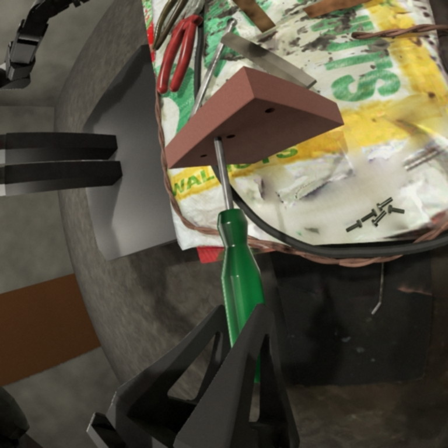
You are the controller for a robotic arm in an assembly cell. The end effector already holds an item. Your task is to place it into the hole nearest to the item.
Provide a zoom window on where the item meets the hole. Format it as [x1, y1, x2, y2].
[170, 100, 270, 200]
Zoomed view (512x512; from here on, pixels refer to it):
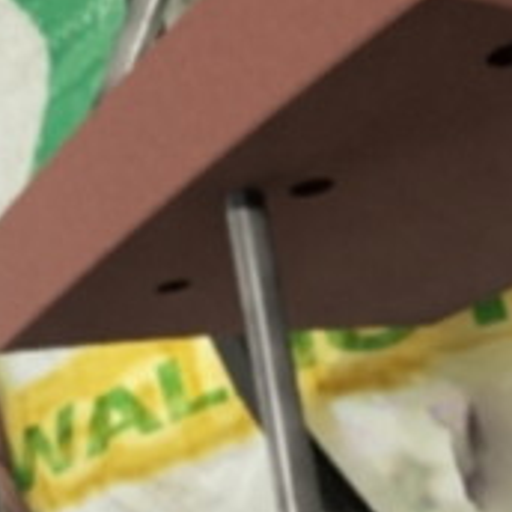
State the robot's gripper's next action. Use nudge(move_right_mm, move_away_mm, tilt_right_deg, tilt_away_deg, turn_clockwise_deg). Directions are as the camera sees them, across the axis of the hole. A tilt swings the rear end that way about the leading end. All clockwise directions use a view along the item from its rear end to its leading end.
nudge(8.6, 4.5, 2, 11, 0)
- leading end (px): (243, 195)
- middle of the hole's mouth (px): (311, 187)
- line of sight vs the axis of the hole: 70.1°
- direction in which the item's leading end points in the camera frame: [-0.16, -0.97, 0.16]
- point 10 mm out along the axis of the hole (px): (329, 258)
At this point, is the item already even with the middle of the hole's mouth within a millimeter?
yes
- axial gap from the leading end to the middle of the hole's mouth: 0.5 mm
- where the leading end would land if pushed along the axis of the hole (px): (243, 191)
